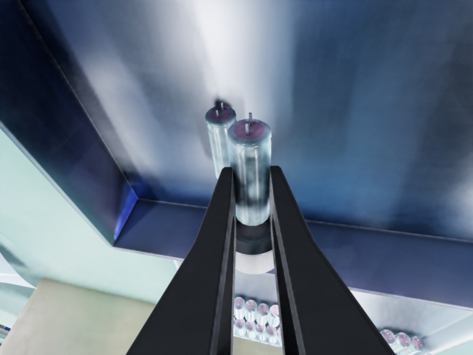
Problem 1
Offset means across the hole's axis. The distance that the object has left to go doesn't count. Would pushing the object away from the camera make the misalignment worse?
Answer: Yes
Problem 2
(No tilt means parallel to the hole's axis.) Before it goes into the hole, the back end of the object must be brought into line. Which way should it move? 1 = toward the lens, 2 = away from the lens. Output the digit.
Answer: 1
